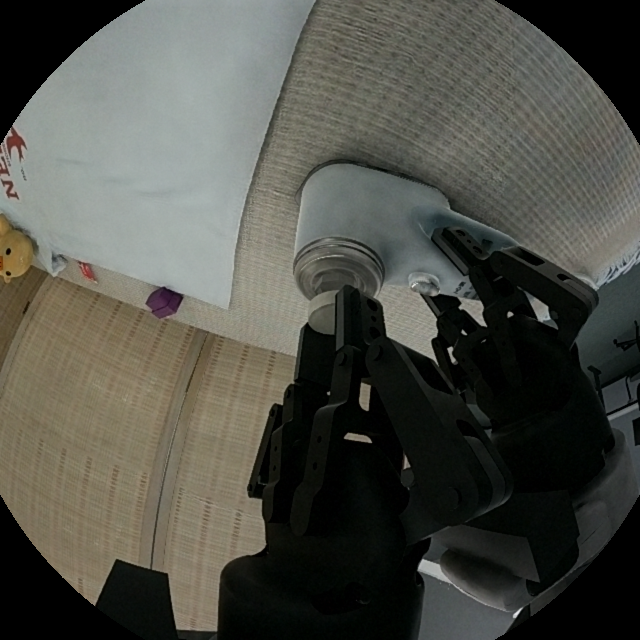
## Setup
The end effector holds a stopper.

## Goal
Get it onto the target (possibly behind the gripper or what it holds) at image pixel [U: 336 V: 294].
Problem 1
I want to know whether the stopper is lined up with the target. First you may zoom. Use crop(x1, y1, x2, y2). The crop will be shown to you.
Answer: crop(280, 240, 380, 340)
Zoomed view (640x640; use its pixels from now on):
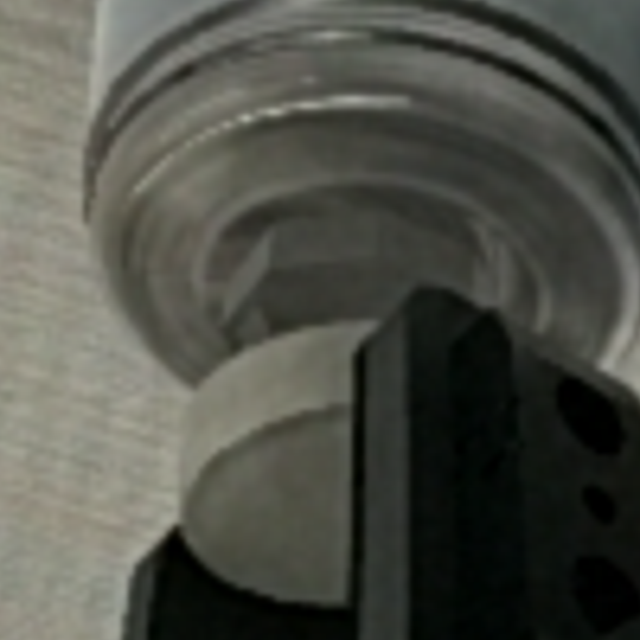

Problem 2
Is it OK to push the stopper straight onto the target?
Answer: No. Swing the stopper's tail end 11.3° left and 2.8° away from the camera, pivoting on its leading end. Move the stopper 2.9 mm towards the camera. Then push it straight on.
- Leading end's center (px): [348, 436]
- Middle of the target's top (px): [359, 349]
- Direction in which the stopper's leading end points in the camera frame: [-0.06, -0.82, 0.57]
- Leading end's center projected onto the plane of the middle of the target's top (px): [357, 368]
